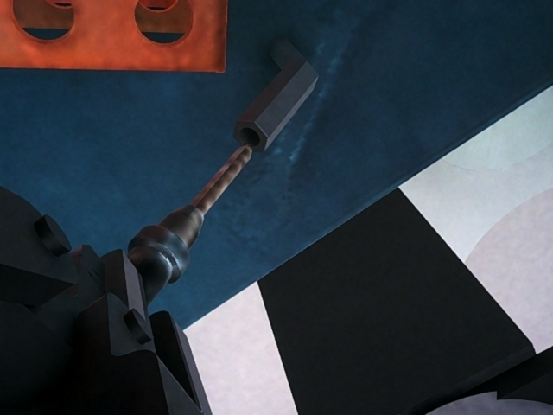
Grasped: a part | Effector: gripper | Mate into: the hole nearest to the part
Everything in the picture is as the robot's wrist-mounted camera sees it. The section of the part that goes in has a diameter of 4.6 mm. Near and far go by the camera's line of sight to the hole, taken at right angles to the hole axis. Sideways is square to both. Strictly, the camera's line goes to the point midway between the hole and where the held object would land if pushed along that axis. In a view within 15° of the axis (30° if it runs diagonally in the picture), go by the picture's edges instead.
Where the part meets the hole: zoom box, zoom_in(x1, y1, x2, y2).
zoom_in(180, 110, 280, 210)
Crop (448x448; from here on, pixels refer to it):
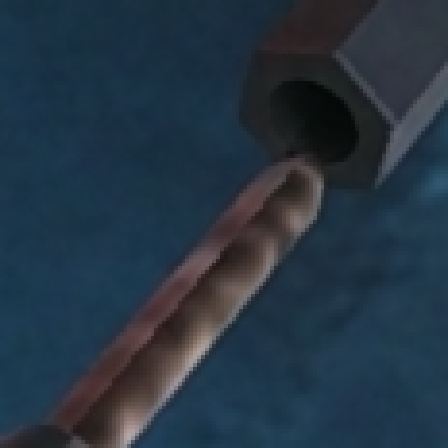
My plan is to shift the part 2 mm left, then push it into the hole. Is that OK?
No. Swing the part's tail end 6.0° away from the camera, pivoting on its leading end. Then make that move, and slide it straight in.
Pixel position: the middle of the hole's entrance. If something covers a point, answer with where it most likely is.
(313, 122)
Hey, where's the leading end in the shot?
(311, 166)
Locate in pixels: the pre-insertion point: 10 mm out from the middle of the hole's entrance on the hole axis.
(240, 208)
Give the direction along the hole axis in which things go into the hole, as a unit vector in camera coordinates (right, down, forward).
[0.43, -0.62, 0.65]
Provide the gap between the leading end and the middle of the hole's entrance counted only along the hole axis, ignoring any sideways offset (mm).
4 mm
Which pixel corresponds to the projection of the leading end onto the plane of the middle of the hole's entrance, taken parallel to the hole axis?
(336, 136)
